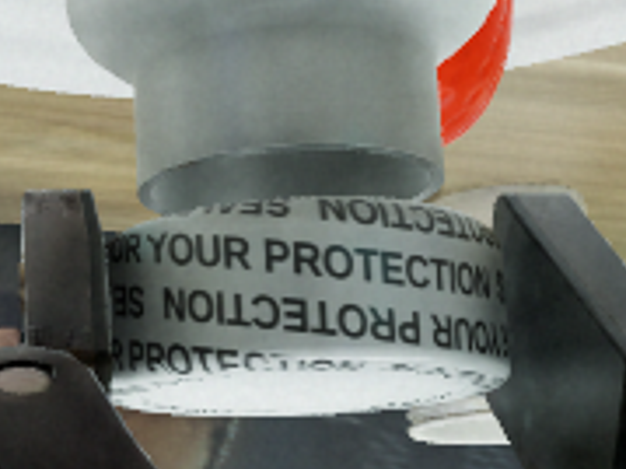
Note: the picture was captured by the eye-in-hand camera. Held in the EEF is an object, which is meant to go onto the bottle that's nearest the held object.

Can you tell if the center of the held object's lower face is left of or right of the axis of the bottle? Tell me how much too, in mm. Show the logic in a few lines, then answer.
Leading end at [291, 240], bottle at [289, 191]
Gap along the axis ≈ 7.7 mm
Pushed straight on, it lands at [287, 166]
Its miss has a component of 0.6 px left
Scale that way ≈ 9.86 px/mm
Offset = 0.6 / 9.86 = 0.1 mm
So: 0.1 mm left
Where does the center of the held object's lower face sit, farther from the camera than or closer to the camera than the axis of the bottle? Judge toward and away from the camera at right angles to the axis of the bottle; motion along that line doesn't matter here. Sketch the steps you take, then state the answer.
Leading end at [291, 240], bottle at [289, 191]
Gap along the axis ≈ 7.7 mm
Pushed straight on, it lands at [287, 166]
Its miss has a component of 24.7 px closer to the camera
Scale that way ≈ 2.68 px/mm
Offset = 24.7 / 2.68 = 9.2 mm
So: closer
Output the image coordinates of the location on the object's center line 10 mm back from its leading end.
[296, 340]
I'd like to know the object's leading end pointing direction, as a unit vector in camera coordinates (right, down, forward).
[-0.01, -0.97, 0.23]
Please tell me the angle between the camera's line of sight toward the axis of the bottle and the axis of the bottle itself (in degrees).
74
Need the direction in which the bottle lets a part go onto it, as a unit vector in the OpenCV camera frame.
[-0.01, -0.97, 0.25]
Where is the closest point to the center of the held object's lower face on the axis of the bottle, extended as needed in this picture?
[292, 261]
